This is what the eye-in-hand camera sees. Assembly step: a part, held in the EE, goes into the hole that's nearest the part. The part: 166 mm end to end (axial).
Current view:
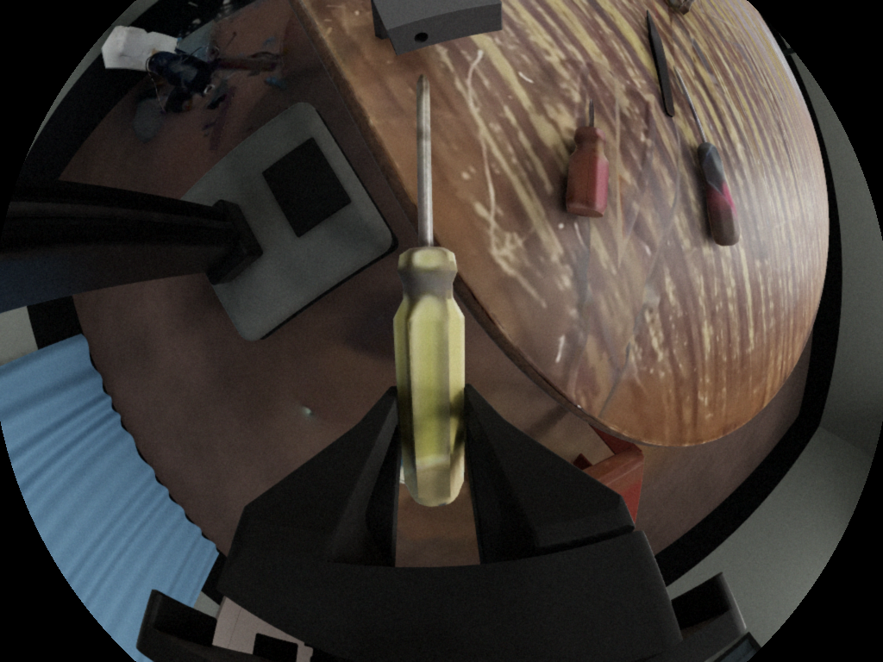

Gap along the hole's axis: 20.2 mm
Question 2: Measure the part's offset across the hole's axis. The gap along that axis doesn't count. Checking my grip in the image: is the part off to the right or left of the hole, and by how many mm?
Left, 5.9 mm
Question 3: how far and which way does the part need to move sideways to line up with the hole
5.9 mm right
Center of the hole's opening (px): (421, 37)
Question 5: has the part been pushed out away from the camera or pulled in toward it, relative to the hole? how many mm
pushed out away from the camera, 3.4 mm
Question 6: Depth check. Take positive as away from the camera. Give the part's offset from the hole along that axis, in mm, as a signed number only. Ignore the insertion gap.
+3.4
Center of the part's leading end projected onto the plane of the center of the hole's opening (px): (410, 48)
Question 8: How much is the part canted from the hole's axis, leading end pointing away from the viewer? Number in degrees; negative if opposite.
-7.8
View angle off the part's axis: 52.3 degrees
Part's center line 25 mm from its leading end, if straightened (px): (441, 117)
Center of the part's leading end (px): (422, 74)
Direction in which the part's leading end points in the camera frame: [-0.02, -0.99, -0.17]
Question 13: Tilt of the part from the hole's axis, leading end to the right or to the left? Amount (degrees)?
17.4 degrees right
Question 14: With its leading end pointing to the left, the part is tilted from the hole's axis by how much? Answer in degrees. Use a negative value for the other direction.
-17.4
